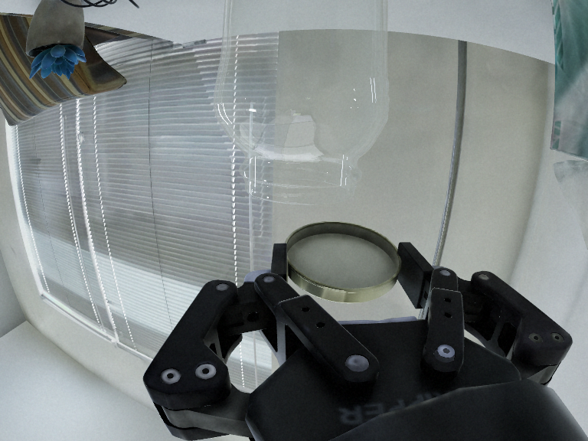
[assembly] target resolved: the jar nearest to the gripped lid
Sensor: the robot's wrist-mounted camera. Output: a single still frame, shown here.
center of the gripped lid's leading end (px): (343, 249)
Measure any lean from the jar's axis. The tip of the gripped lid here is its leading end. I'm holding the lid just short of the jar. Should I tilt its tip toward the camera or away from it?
Away from the camera.
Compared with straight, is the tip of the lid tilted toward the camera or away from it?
The tip is tilted 9° toward the camera.
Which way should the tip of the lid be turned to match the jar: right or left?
Left
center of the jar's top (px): (299, 189)
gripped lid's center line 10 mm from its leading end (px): (341, 264)
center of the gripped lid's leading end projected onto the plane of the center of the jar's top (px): (349, 194)
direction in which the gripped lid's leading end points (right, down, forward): [0.05, -0.88, -0.48]
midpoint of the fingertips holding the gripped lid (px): (341, 253)
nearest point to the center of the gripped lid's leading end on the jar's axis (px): (297, 244)
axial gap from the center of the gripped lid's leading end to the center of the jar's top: 31.5 mm
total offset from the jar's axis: 26.2 mm
